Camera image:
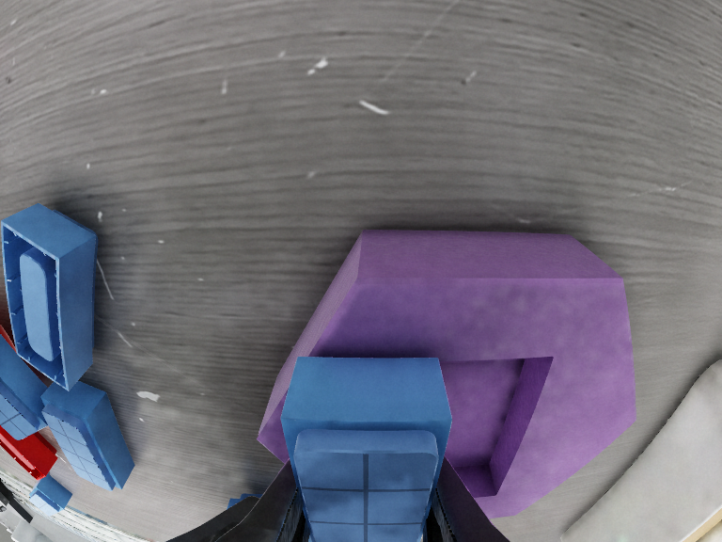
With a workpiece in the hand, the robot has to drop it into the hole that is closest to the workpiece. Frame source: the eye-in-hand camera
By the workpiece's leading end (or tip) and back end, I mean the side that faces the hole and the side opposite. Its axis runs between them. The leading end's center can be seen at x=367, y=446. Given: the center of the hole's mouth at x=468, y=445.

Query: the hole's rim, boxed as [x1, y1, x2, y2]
[403, 356, 553, 501]
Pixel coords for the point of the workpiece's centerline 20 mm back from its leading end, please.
x=365, y=508
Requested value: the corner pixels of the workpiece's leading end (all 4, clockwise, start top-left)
x=296, y=355, x=438, y=356, x=414, y=501, x=319, y=500
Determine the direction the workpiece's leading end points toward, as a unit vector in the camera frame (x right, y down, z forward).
[0.03, -0.41, 0.91]
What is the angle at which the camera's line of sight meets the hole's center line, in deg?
54 degrees
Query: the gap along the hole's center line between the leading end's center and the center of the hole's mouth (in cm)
0.23 cm
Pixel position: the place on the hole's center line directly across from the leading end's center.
x=469, y=451
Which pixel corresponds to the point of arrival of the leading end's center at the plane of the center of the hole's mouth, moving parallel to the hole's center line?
x=367, y=440
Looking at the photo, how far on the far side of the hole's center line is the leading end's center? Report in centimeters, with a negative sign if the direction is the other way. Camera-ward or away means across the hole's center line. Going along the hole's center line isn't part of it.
-0.80
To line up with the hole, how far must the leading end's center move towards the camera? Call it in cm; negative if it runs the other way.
-0.80
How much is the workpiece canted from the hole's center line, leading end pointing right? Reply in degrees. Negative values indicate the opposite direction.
-1
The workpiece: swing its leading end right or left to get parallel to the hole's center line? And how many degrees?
right, 1 degree
